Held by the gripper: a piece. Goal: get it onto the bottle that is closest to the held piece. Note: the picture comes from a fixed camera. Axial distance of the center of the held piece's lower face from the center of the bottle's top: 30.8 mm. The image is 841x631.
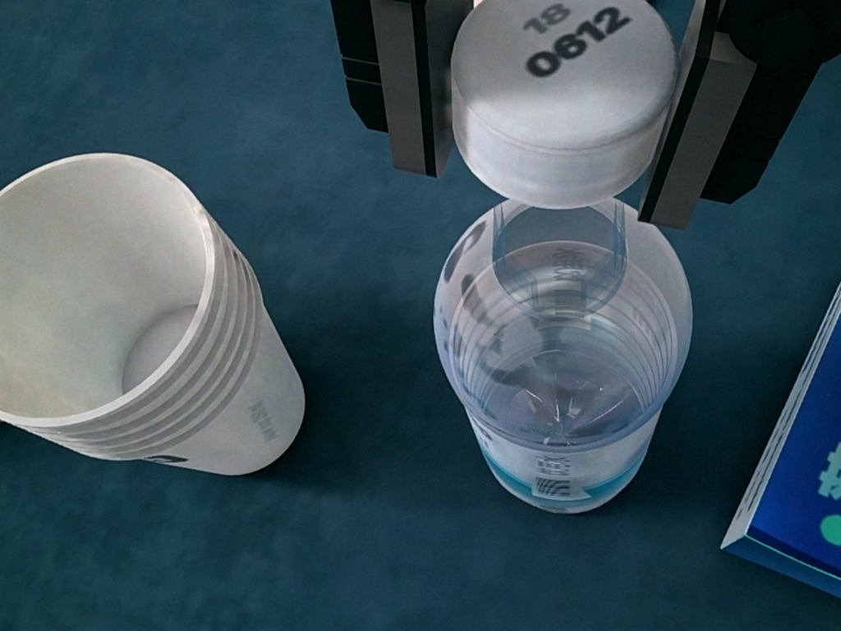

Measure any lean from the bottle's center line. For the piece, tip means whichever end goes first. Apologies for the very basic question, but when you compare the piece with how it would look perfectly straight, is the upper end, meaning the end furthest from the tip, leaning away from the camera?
Yes

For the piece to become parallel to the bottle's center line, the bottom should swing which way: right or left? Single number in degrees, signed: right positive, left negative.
6

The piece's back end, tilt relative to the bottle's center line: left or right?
Right

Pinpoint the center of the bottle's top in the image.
(558, 222)

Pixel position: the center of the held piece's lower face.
(555, 126)

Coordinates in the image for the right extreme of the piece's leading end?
(658, 127)

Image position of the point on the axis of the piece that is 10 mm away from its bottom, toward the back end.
(561, 81)

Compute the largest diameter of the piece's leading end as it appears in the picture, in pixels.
206

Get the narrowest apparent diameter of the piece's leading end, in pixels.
165

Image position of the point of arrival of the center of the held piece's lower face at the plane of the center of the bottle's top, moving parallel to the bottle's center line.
(557, 221)

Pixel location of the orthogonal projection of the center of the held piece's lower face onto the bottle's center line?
(556, 127)

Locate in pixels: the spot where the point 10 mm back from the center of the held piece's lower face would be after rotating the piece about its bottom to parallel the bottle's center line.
(554, 86)
